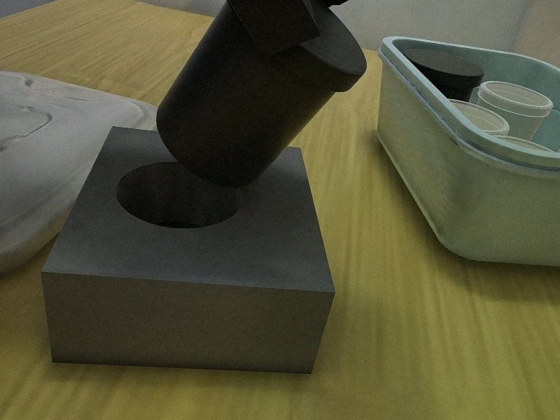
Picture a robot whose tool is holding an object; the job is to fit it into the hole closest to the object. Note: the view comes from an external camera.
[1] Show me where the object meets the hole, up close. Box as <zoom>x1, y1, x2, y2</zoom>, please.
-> <zoom>70, 0, 400, 330</zoom>
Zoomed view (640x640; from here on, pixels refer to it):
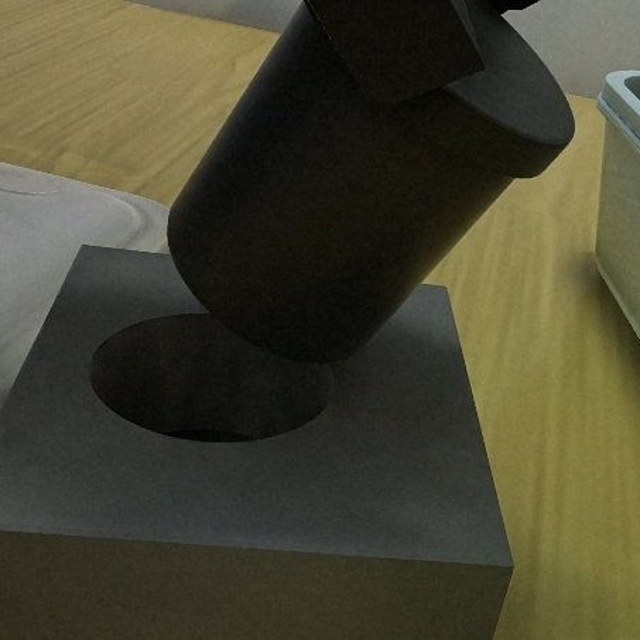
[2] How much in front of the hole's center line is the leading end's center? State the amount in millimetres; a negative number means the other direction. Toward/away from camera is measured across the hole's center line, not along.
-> -14
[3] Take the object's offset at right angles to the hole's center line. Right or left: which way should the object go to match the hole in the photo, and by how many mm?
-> Left, 11 mm
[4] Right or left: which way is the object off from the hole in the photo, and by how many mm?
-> Right, 11 mm
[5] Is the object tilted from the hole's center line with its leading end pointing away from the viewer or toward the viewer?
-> away
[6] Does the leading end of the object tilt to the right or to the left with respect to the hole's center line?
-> left
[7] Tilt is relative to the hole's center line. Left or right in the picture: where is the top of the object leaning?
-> Right
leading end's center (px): (270, 277)
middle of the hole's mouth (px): (215, 371)
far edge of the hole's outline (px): (221, 314)
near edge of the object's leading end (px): (255, 350)
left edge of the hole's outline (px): (90, 361)
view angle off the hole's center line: 58 degrees
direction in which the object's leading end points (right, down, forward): [-0.58, 0.59, 0.56]
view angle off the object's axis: 56 degrees
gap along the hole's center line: 19 mm
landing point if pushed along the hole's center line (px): (263, 345)
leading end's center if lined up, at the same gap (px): (219, 300)
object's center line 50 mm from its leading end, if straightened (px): (290, 66)
